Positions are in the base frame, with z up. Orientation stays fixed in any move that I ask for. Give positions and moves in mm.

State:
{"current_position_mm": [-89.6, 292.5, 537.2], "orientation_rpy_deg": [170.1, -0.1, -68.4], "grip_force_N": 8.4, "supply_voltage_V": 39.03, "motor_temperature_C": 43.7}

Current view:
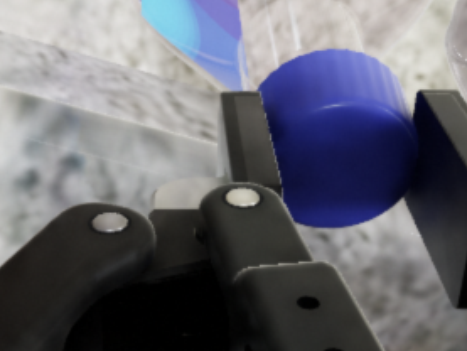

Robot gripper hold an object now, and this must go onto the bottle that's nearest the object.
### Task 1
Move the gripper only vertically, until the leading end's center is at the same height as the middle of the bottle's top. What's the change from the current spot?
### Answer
[0.0, 0.0, -2.8]
